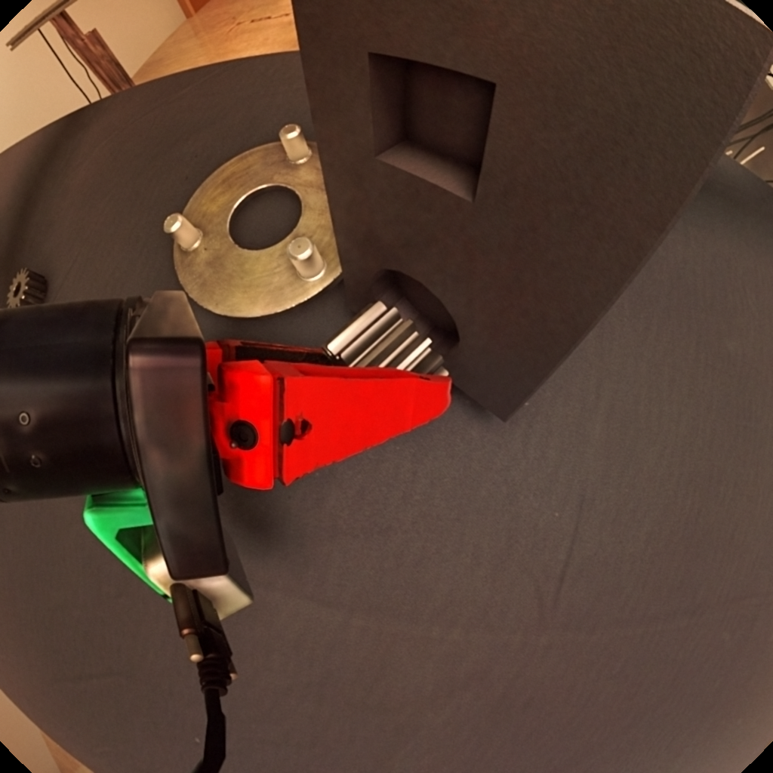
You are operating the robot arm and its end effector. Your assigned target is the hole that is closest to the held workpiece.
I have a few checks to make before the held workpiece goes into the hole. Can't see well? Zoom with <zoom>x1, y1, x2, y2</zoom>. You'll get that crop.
<zoom>350, 250, 530, 430</zoom>
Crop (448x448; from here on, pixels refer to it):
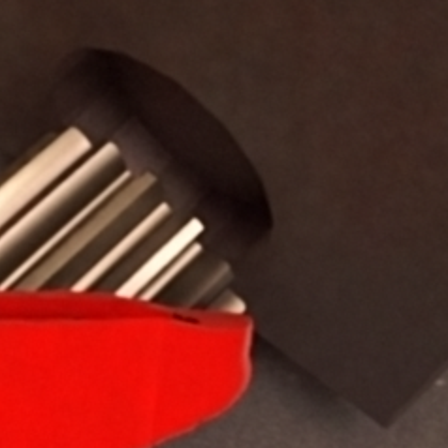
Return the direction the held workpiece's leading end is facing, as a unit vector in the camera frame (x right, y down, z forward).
[0.70, -0.68, 0.21]
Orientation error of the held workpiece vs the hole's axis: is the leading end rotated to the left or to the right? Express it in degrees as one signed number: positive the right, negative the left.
4
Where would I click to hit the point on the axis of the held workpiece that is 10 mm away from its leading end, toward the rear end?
(97, 276)
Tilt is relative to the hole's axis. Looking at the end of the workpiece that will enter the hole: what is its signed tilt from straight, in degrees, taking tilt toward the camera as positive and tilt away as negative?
3°
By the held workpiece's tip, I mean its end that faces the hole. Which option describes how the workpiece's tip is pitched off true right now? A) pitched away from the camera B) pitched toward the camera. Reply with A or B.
B
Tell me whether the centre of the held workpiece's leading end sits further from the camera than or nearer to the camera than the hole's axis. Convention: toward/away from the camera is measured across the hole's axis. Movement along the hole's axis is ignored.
further
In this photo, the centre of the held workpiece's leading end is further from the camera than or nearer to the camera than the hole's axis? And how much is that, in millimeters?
3.8 mm further
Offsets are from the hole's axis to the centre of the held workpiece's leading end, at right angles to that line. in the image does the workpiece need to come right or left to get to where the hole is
left
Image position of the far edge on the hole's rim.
(121, 201)
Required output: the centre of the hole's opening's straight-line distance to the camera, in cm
14.0 cm
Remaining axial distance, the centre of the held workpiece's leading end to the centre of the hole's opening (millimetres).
9.3 mm
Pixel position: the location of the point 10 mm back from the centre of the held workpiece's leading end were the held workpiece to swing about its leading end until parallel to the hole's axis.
(100, 279)
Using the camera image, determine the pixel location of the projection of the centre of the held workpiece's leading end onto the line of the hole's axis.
(118, 199)
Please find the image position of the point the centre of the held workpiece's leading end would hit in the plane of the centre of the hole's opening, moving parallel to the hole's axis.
(179, 195)
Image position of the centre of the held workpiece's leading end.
(142, 234)
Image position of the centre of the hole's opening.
(157, 159)
